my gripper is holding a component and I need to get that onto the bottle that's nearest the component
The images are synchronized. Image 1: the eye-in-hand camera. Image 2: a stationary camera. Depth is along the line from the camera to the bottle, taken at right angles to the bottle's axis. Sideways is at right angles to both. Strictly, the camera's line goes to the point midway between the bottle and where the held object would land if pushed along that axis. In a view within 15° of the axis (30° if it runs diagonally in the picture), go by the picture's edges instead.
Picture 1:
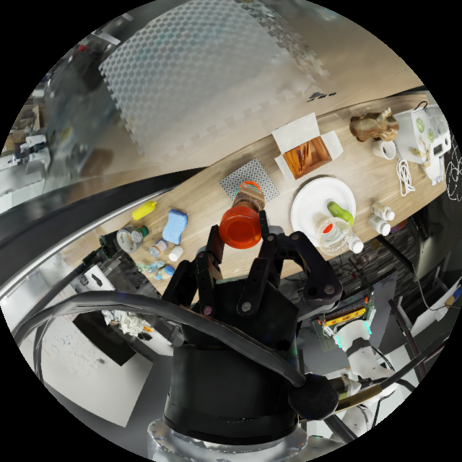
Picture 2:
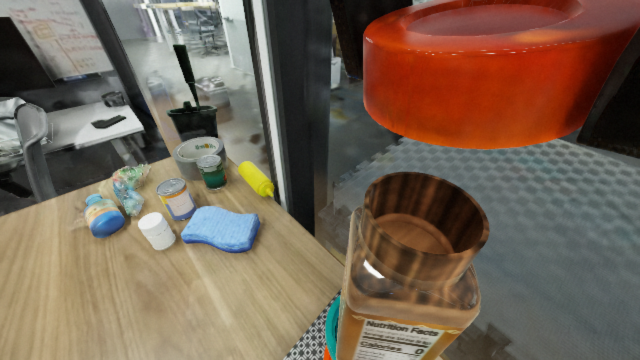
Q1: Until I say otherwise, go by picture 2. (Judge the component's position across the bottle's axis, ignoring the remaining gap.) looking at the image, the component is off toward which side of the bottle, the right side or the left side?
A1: the left side
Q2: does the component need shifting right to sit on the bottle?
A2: yes
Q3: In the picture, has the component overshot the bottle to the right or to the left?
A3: It has overshot to the left.
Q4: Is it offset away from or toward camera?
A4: Away
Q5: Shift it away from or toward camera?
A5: Toward
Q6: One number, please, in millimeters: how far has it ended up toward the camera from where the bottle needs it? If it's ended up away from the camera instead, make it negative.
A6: -2 mm
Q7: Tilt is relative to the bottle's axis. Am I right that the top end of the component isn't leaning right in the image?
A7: Yes
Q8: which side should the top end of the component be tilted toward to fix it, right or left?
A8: right
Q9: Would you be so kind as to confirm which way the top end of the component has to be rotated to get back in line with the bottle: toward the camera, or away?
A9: Away
